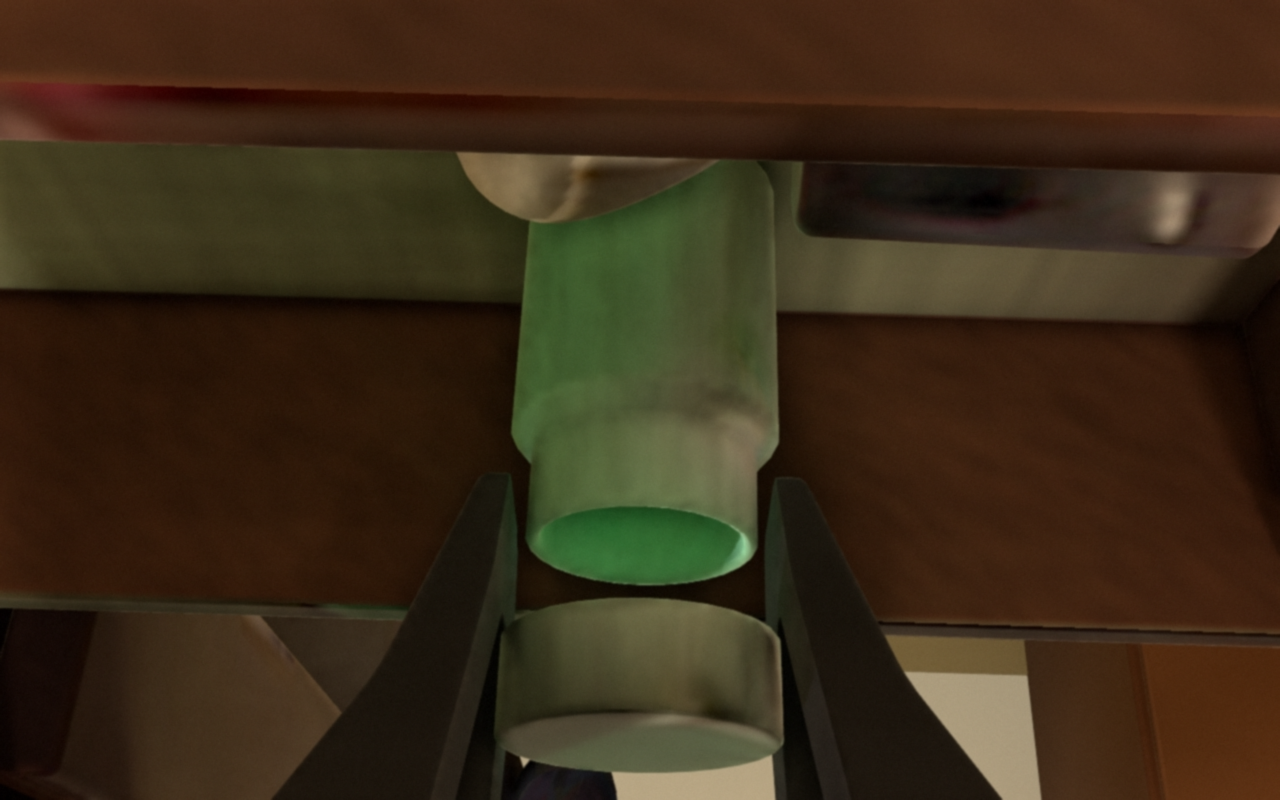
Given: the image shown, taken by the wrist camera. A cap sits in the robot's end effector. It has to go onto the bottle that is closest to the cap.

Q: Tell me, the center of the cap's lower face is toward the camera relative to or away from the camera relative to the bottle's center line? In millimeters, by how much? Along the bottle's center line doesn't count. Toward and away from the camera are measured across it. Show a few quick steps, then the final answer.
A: Leading end at [640, 640], bottle at [641, 547]
Gap along the axis ≈ 9.3 mm
Pushed straight on, it lands at [643, 557]
Its miss has a component of 9.6 px away from the camera
Scale that way ≈ 3.3 px/mm
Offset = 9.6 / 3.3 = 2.9 mm
Answer: 2.9 mm away

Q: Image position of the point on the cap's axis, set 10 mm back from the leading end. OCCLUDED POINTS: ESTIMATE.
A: [638, 736]

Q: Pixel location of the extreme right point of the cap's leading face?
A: [780, 643]

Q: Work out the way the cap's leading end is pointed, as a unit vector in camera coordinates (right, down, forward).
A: [0.02, -0.89, 0.46]

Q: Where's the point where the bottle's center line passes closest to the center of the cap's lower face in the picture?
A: [638, 632]

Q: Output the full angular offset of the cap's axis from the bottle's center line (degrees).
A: 1
